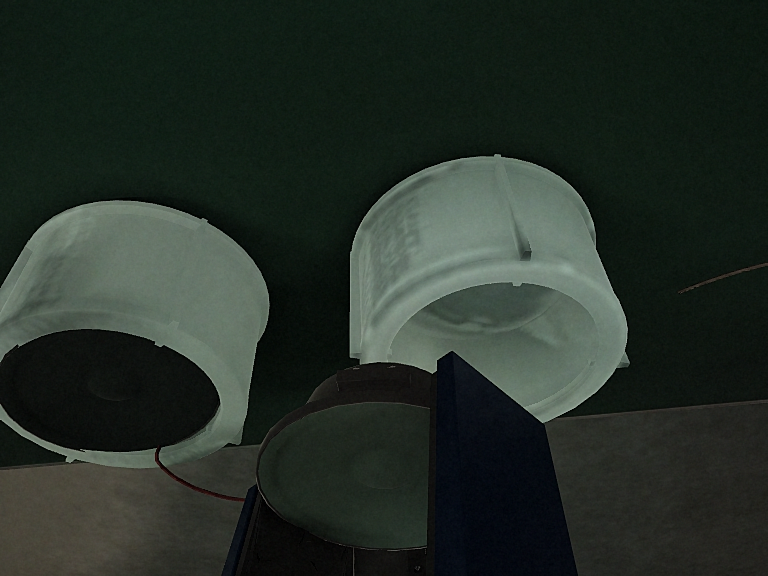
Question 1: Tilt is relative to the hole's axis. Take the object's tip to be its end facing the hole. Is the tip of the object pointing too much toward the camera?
No

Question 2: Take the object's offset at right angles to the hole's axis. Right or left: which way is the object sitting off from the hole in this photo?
left

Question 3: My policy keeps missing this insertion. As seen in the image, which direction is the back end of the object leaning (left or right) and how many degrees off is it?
Left, 3.3 degrees

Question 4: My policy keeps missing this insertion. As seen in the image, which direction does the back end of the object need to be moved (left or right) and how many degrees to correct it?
Right, 3.3 degrees

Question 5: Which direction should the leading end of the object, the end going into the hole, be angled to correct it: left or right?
left
